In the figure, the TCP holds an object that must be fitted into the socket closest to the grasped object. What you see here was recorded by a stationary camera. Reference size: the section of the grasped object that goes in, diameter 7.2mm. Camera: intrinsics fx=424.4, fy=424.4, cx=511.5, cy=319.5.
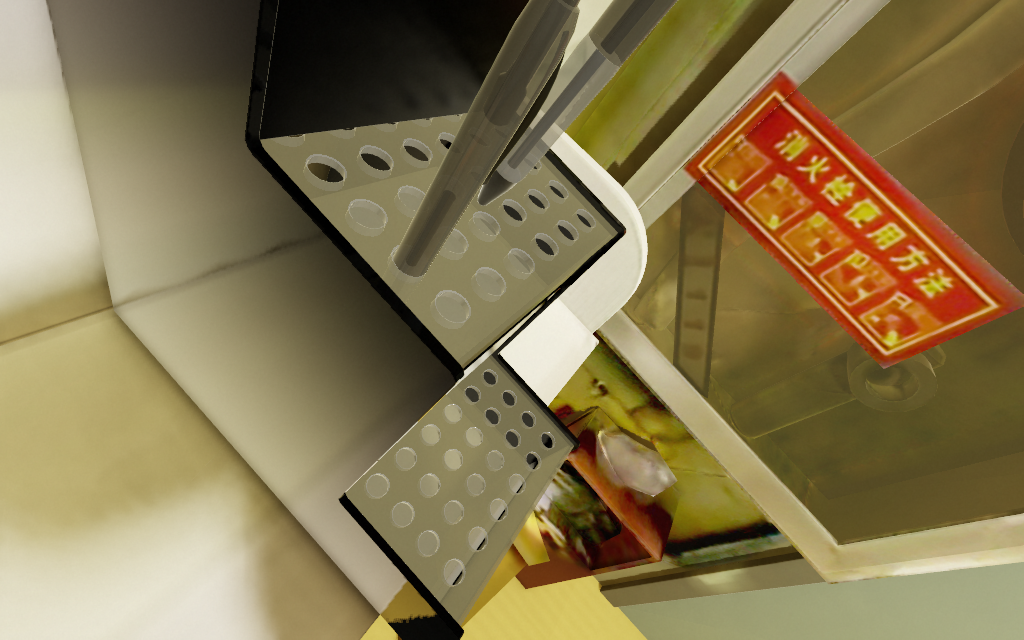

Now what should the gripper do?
Tilt the object's upper end 5° to the left and 2° away from the viewer, pivoting on its bottom. Move the object 1.3 mm to the left and 3.8 mm toward the viewer. Then slide it straight in.
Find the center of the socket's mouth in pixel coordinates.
(452, 239)
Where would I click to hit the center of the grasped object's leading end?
(480, 202)
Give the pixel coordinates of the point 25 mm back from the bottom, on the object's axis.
(527, 144)
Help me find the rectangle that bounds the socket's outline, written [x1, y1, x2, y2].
[437, 227, 467, 252]
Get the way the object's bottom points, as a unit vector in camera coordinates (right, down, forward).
[-0.57, 0.46, 0.68]
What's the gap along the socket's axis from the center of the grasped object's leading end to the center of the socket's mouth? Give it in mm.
15.9 mm
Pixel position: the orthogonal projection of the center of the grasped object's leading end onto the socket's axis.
(473, 206)
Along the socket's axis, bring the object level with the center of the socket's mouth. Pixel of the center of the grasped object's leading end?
(459, 236)
